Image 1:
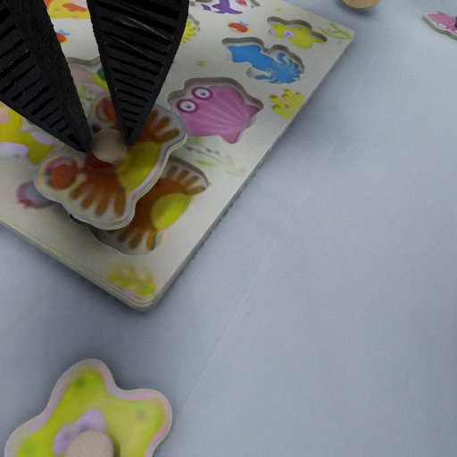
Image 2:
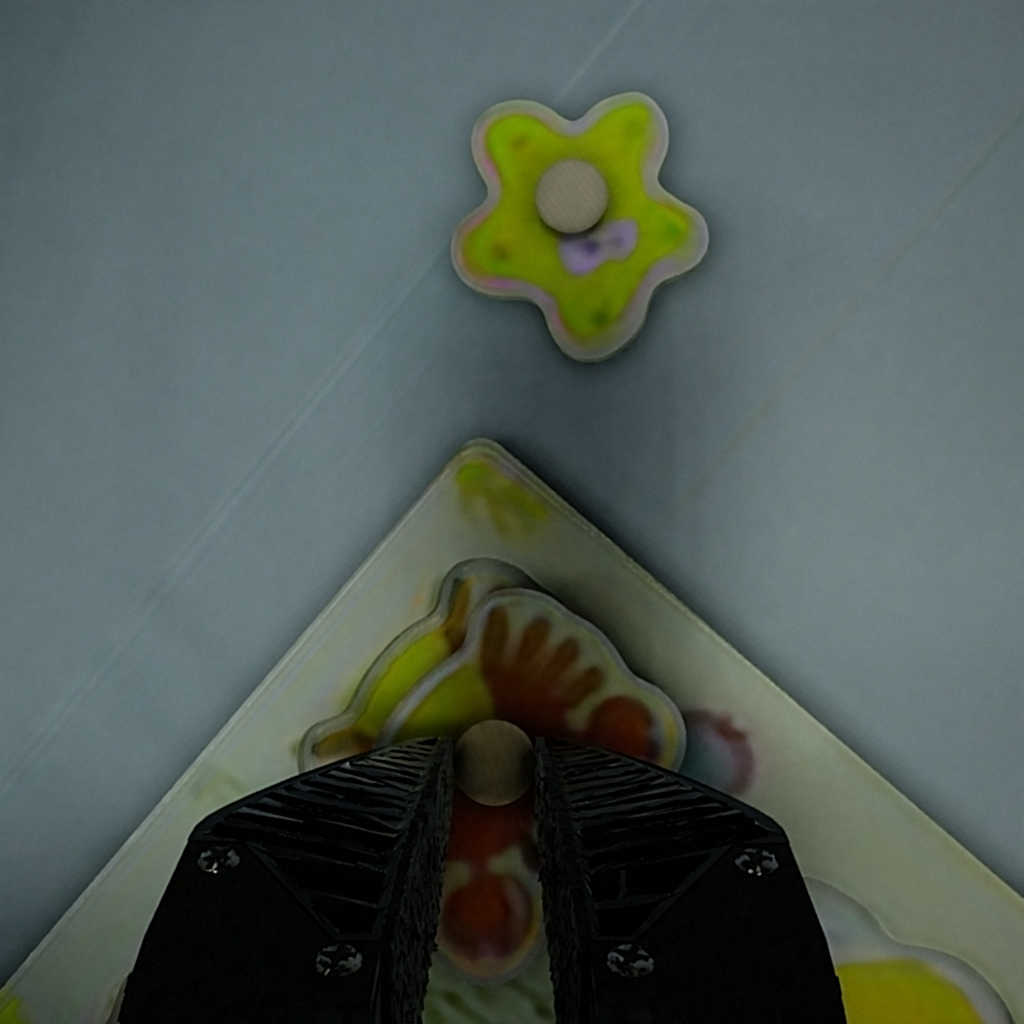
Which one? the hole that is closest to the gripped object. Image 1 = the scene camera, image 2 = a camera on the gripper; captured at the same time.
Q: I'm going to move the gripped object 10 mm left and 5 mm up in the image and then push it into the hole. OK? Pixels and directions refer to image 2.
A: Not yet. Tilt the gripped object's back end 10° left and 13° down in the image, pivoting on its leading end. Turn it 4° clockwise, as seen from its back end. Then make that move, and slide it straight in.
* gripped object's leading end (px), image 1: [114, 157]
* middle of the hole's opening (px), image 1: [142, 193]
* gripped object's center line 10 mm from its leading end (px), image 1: [107, 143]
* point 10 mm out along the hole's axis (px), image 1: [140, 178]
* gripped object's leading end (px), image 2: [501, 780]
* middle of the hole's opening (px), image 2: [465, 734]
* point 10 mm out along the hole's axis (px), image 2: [454, 742]
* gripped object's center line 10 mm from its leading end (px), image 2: [501, 777]
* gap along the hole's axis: 19 mm
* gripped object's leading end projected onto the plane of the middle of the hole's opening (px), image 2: [518, 761]
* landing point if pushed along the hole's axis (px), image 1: [119, 186]
